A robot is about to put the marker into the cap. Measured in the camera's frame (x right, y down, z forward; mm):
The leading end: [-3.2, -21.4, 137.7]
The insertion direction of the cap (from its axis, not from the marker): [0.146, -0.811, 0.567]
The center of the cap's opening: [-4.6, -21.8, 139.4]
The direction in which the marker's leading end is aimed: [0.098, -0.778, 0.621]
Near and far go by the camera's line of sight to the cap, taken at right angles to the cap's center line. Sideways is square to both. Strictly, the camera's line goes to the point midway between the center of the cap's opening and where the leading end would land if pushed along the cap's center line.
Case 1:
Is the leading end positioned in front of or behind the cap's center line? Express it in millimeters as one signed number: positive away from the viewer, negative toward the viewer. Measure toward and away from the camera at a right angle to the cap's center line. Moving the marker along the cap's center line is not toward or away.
-1.5
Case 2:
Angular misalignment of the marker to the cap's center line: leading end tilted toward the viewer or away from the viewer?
Away
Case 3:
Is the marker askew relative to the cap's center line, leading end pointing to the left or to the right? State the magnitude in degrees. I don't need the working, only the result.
2 degrees left
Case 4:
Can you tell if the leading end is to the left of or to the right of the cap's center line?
Right
